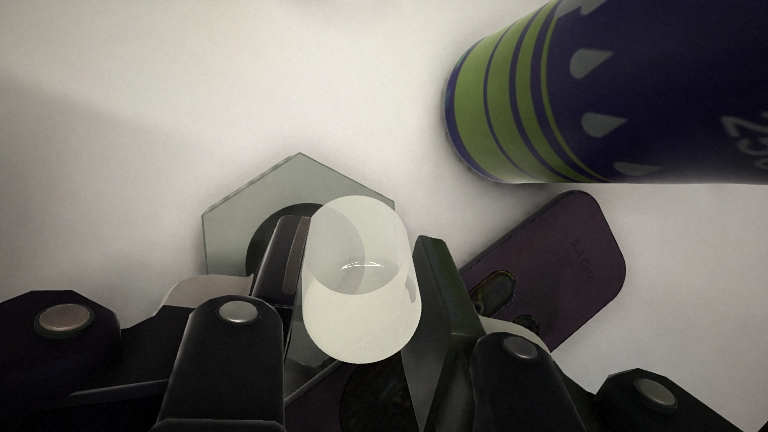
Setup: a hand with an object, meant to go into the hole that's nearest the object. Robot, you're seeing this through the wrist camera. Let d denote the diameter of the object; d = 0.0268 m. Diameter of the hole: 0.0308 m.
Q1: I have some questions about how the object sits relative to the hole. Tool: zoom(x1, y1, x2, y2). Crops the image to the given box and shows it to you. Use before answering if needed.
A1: zoom(160, 52, 540, 432)
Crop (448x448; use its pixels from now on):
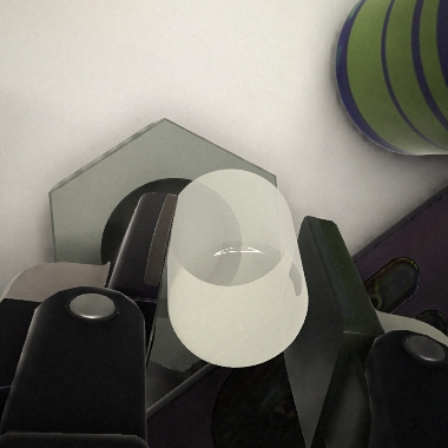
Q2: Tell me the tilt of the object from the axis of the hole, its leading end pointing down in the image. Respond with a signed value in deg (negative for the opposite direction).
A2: -12
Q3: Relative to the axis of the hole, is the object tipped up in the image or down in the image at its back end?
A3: down
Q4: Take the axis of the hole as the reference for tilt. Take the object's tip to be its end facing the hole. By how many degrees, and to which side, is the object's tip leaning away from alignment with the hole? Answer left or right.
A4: 12 degrees, right
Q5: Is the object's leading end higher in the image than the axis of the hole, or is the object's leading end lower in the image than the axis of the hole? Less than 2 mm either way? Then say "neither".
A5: higher
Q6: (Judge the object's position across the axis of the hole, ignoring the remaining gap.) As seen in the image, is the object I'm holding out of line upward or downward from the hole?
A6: upward
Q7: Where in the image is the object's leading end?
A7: (230, 229)
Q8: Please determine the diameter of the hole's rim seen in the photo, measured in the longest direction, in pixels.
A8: 144
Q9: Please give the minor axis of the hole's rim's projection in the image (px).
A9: 137
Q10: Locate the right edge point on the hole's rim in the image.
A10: (242, 245)
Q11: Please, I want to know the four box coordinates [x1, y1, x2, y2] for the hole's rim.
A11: [101, 178, 241, 318]
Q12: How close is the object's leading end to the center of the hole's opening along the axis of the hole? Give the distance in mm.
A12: Can't tell exactly when looking along the axis: about 2 to 15 mm. A side view would help.
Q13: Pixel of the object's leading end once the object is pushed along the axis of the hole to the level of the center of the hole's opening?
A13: (223, 226)
